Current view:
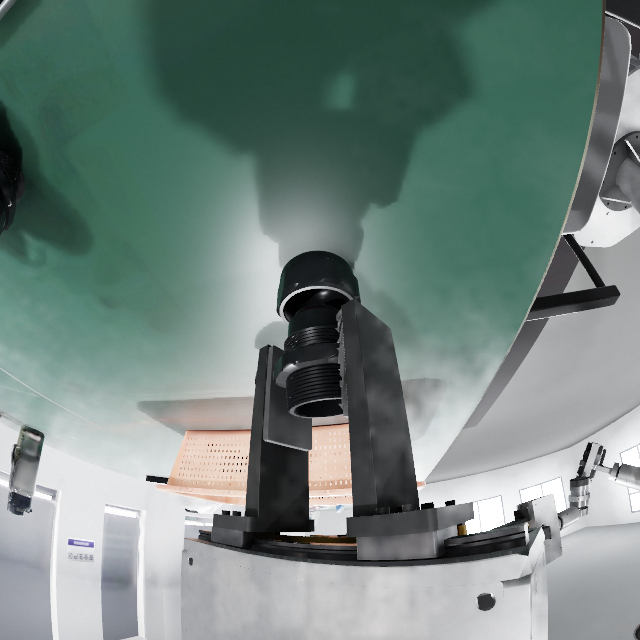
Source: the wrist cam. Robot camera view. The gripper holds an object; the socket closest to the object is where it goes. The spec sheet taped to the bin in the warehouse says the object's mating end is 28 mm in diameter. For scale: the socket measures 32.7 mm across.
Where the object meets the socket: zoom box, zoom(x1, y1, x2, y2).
zoom(210, 270, 400, 460)
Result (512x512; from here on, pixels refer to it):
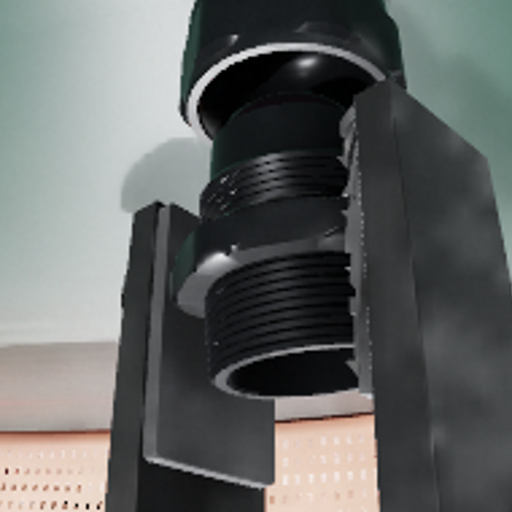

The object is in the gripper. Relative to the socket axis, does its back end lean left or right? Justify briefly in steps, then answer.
Leading end at [287, 123]
30 mm back along its center line: [304, 281]
If it were straight, that would be at [292, 276]
The difference has a component of 11.7 px right
At about 6.29 px/mm, that's 11.7 / 6.29 = 1.9 mm
Its back end leans asin(1.9 / 30) = 4° that way, so its leading end points left
Answer: right

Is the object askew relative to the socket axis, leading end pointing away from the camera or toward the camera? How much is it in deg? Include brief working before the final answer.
If it were straight, the object would be seen about 53° from end-on
It's seen about 58° from end-on
Its back end leans 58 - 53 = 5° away from the camera, so its leading end points toward the camera
Answer: toward, 5°

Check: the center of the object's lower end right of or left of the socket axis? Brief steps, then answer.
Leading end at [287, 123], socket at [292, 112]
Gap along the axis ≈ 2.5 mm
Pushed straight in, it lands at [286, 112]
Its miss has a component of 5.1 px left
Scale that way ≈ 5.6 px/mm
Offset = 5.1 / 5.6 = 0.9 mm
Answer: left
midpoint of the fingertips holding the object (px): [303, 192]
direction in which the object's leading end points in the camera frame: [-0.10, -0.85, 0.51]
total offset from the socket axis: 0.9 mm
